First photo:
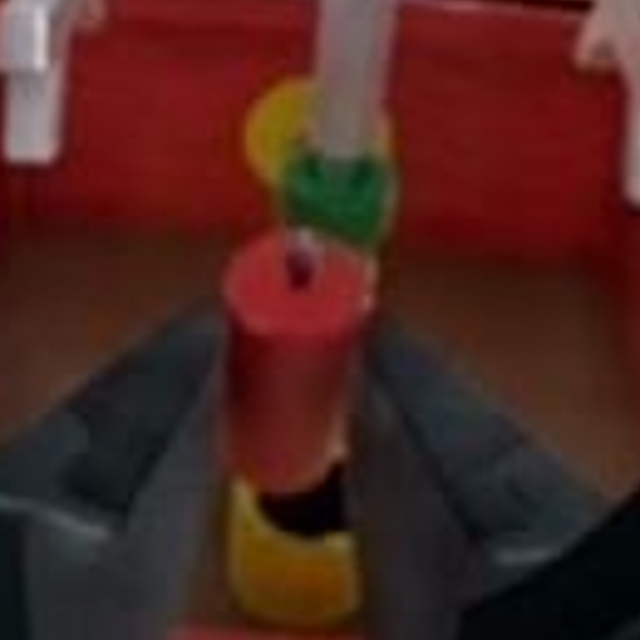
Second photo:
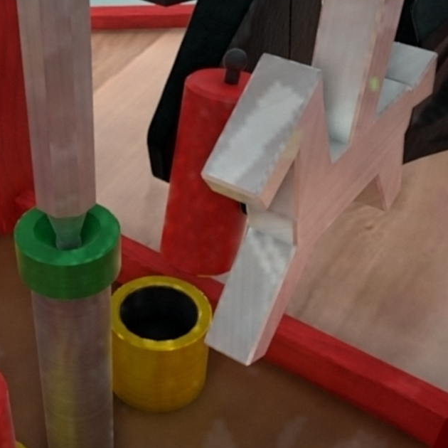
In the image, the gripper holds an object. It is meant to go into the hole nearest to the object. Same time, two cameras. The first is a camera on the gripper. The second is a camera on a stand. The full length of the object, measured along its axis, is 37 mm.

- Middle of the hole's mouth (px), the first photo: [310, 493]
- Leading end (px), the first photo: [276, 445]
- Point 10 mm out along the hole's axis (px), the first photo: [317, 445]
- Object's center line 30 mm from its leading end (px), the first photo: [296, 293]
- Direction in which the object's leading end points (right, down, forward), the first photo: [-0.04, 0.61, 0.79]
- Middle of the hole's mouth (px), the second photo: [159, 310]
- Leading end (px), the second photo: [198, 256]
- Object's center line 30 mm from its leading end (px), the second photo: [228, 95]
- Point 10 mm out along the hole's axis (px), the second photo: [160, 271]
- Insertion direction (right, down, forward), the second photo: [0.01, 0.75, 0.66]
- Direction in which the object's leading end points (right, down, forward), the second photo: [-0.09, 0.83, 0.55]
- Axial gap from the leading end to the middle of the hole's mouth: 13.8 mm
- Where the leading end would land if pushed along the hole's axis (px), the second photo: [193, 311]
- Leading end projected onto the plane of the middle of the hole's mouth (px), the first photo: [268, 512]
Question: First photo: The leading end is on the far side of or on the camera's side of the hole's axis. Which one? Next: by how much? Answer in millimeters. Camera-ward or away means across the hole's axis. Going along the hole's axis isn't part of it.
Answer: Camera's side, 4.1 mm
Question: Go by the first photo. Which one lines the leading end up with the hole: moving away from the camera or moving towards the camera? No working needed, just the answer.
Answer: Away
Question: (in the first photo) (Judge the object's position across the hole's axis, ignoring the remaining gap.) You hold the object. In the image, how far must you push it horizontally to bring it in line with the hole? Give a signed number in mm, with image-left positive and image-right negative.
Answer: -5.1 mm
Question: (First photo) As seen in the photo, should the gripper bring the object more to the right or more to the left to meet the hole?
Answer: It should bring it more to the right.
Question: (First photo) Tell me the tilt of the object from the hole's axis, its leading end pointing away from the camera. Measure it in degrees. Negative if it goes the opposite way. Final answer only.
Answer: +10
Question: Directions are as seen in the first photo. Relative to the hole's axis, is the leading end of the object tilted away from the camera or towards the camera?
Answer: Away
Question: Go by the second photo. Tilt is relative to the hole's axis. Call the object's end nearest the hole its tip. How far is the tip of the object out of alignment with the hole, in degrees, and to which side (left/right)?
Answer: 5 degrees, left
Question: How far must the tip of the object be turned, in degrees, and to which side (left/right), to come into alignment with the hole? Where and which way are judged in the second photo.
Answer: 5 degrees, right
